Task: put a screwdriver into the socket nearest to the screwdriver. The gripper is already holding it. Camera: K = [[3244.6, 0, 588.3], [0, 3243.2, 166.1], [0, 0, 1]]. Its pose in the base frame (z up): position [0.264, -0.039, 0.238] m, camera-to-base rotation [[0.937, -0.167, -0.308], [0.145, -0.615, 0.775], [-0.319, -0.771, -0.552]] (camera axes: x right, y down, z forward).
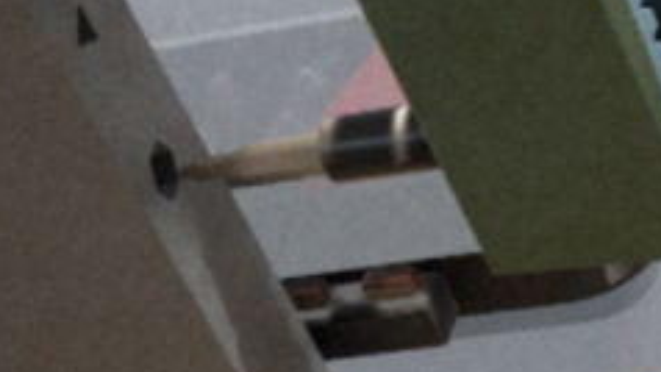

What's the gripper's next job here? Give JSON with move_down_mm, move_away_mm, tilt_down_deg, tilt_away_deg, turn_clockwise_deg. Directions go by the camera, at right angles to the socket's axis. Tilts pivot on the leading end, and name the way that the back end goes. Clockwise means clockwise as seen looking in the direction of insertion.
{"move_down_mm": -0.6, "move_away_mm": -3.2, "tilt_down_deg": -2, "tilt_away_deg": 5, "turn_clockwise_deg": 0}

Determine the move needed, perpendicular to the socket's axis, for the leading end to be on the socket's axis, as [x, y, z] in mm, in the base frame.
[0.0, -2.4, 2.3]

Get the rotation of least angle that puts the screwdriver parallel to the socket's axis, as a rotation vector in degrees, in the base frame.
[0, 2, 5]

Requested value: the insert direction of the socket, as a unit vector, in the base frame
[-1.00, 0.00, 0.00]

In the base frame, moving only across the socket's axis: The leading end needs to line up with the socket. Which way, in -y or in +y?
-y
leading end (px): (180, 173)
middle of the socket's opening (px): (164, 171)
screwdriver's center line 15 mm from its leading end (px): (304, 154)
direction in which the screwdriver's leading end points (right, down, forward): [-0.91, 0.13, 0.39]

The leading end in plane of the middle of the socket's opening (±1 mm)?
yes
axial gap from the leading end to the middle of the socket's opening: 0.3 mm
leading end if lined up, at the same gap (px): (167, 170)
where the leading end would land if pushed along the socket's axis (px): (178, 174)
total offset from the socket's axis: 3.3 mm
